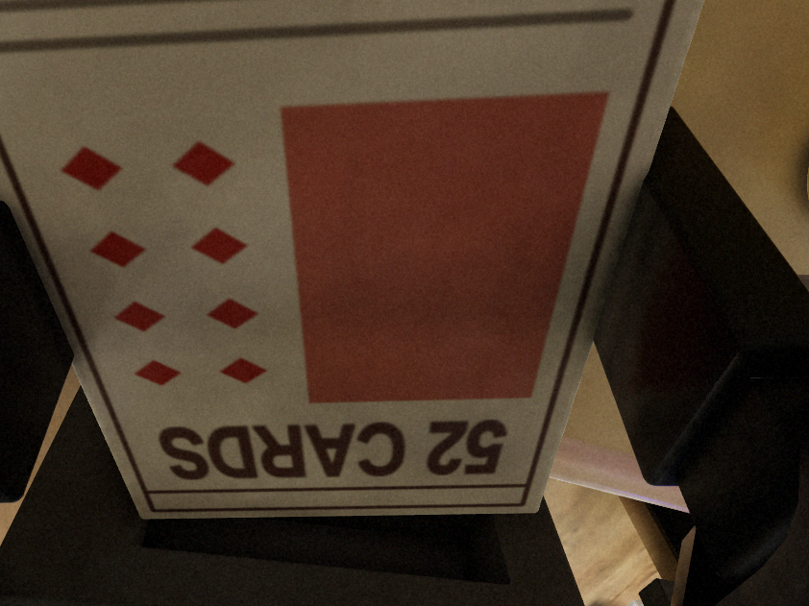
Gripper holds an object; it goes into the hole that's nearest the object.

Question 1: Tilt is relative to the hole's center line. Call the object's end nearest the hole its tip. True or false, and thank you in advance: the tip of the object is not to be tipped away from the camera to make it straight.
True

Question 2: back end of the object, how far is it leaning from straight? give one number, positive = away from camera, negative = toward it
-7.4°

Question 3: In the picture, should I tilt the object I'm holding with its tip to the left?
Yes

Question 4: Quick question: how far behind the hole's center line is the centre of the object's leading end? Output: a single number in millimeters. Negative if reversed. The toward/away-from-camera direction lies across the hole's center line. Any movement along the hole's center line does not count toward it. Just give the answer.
2

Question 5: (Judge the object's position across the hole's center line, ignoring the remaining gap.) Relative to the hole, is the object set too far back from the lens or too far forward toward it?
Too far back from the lens, 2 mm.

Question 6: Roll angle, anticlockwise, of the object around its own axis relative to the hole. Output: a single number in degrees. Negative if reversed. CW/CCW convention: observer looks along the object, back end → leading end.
-0.9
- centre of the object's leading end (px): (336, 473)
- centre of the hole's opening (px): (326, 520)
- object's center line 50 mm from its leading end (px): (320, 210)
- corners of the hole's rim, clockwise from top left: (153, 459), (488, 500), (511, 585), (127, 545)
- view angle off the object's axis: 37.9°
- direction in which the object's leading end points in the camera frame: [0.05, 0.74, 0.67]
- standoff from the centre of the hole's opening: 10 mm
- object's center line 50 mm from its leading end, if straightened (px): (415, 203)
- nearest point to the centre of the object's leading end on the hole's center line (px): (337, 484)
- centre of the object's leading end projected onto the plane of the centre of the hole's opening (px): (326, 509)
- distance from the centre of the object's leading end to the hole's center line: 2 mm
